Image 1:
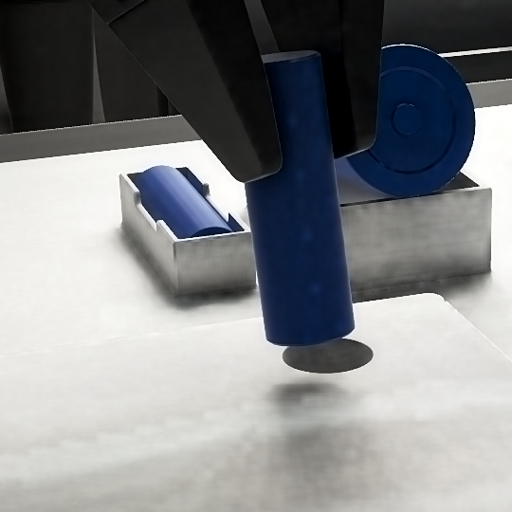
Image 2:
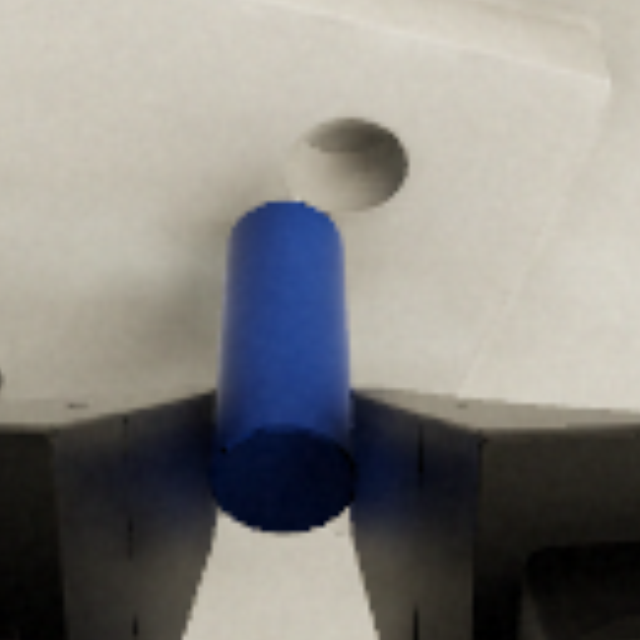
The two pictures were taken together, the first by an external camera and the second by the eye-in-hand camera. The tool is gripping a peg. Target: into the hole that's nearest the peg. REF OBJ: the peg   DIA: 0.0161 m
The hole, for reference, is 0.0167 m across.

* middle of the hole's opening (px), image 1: (327, 354)
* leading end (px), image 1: (310, 334)
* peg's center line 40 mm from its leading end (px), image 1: (280, 110)
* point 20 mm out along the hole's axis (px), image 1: (325, 252)
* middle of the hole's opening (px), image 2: (346, 167)
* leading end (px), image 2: (284, 249)
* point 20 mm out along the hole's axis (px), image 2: (351, 265)
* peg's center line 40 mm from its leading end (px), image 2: (283, 432)
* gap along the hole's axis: 8.5 mm
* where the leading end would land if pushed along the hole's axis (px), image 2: (284, 209)
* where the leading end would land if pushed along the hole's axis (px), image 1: (312, 378)

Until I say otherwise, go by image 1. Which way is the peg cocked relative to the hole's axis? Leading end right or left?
right

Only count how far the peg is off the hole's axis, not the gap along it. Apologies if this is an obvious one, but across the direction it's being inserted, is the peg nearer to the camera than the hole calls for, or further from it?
nearer

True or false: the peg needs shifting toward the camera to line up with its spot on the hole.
False

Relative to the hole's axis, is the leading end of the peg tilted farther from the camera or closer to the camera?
closer

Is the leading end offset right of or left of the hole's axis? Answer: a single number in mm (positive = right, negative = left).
-3.0

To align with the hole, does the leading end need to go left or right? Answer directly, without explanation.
right

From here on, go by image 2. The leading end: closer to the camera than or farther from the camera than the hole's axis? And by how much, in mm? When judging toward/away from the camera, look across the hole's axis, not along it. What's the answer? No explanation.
farther, 7.2 mm

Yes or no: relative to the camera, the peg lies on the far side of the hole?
Yes
